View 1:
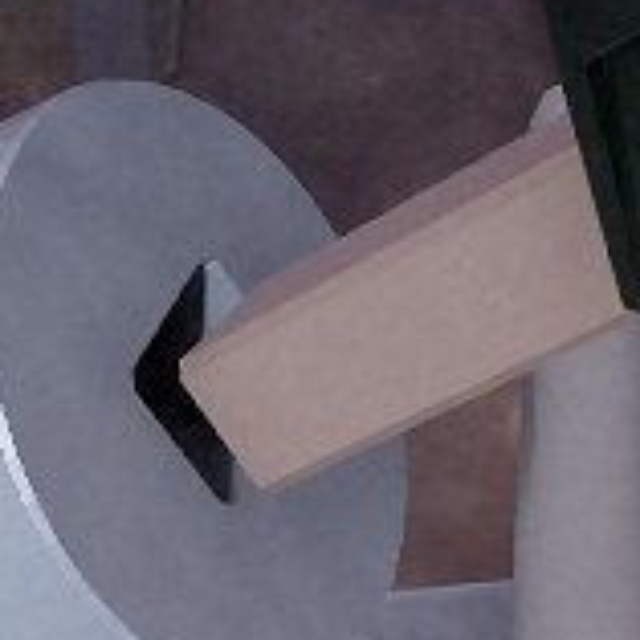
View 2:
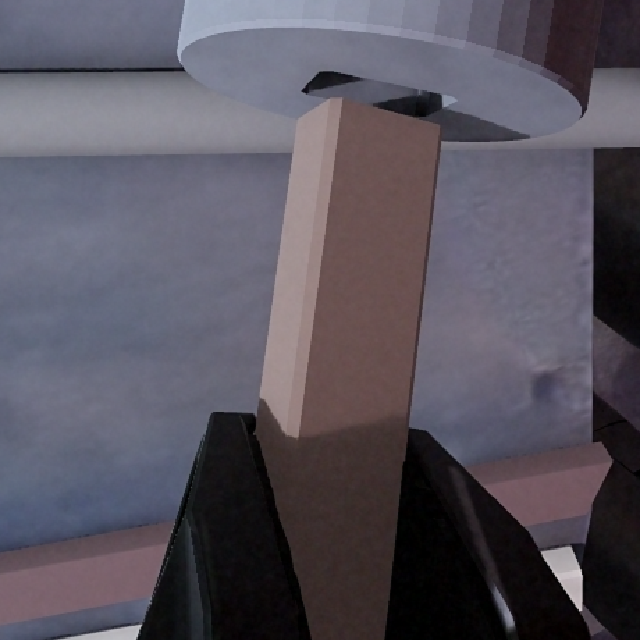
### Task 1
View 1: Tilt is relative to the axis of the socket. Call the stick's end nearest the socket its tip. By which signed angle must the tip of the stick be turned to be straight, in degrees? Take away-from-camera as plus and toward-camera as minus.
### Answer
-3°
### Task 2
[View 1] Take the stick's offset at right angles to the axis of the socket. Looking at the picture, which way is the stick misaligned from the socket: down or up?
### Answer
Down
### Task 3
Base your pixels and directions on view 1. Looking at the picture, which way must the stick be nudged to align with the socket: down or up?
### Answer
Up
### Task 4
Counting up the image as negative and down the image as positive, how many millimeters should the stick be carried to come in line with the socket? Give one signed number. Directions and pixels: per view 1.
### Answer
-1.6 mm
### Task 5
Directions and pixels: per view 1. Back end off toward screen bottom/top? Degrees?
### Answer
Toward screen top, 6°
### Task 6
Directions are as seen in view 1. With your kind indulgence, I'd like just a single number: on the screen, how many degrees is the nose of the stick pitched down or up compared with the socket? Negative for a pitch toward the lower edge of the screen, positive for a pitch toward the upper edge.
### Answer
-6°
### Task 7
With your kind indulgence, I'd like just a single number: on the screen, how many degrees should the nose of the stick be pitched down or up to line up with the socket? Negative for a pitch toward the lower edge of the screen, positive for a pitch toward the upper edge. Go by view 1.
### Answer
+6°
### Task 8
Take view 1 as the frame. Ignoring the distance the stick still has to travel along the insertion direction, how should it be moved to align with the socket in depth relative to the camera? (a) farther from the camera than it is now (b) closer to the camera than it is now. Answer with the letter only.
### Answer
b
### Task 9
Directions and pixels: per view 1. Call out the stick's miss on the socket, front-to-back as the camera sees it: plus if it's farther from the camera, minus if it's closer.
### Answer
+1.0 mm
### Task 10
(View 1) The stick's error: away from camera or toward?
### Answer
Away from the camera.
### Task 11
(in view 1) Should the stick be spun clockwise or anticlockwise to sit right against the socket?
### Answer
anticlockwise
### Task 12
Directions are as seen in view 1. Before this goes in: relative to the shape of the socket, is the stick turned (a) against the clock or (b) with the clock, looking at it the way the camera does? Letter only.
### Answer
b
